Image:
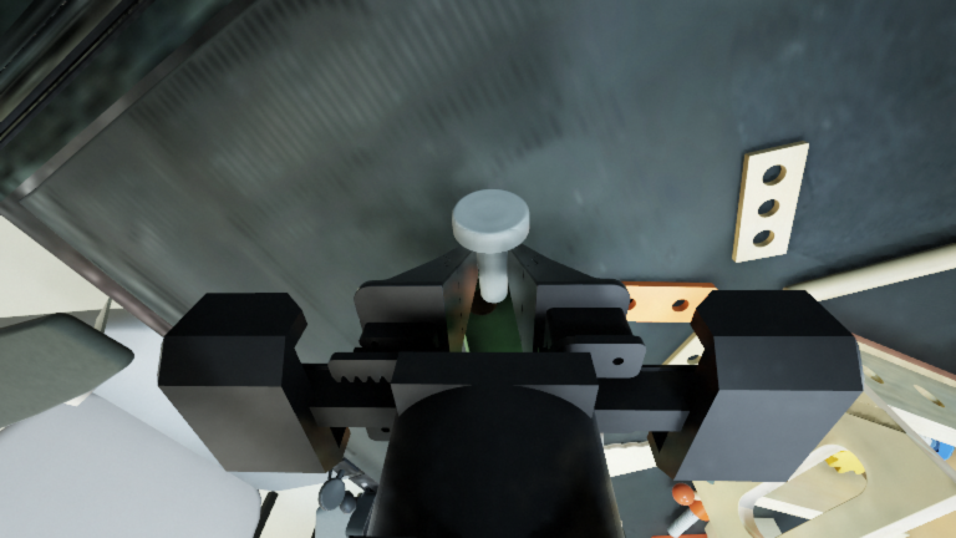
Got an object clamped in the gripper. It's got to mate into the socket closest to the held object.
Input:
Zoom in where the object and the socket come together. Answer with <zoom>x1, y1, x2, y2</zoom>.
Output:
<zoom>400, 190, 550, 340</zoom>
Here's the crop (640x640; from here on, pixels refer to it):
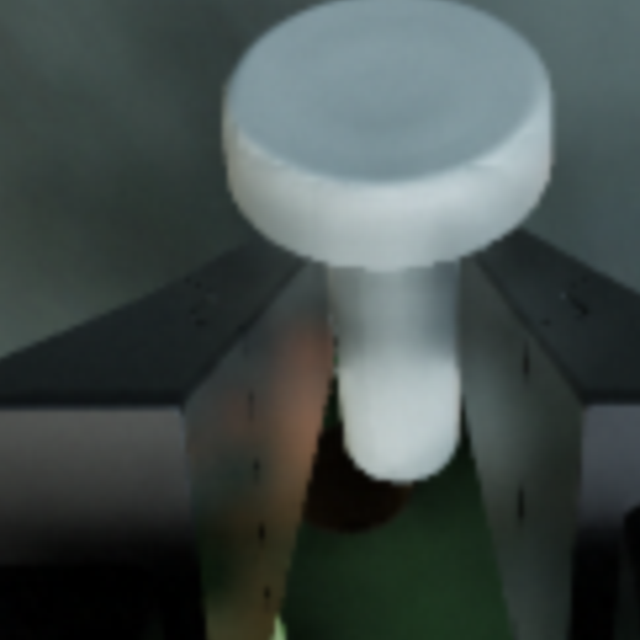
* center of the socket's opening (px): (349, 477)
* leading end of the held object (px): (401, 439)
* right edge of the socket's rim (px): (412, 474)
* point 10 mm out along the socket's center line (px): (345, 428)
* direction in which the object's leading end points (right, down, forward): [0.06, 0.69, 0.72]
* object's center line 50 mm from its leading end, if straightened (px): (390, 134)
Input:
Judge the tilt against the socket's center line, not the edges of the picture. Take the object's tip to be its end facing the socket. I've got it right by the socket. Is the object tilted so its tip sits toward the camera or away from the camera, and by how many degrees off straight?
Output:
Tip toward the camera, 3.0°
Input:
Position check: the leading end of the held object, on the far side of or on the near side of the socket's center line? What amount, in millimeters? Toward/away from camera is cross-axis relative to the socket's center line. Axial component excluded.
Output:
far side, 1.6 mm
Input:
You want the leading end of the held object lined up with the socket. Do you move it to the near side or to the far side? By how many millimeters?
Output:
near side, 1.6 mm
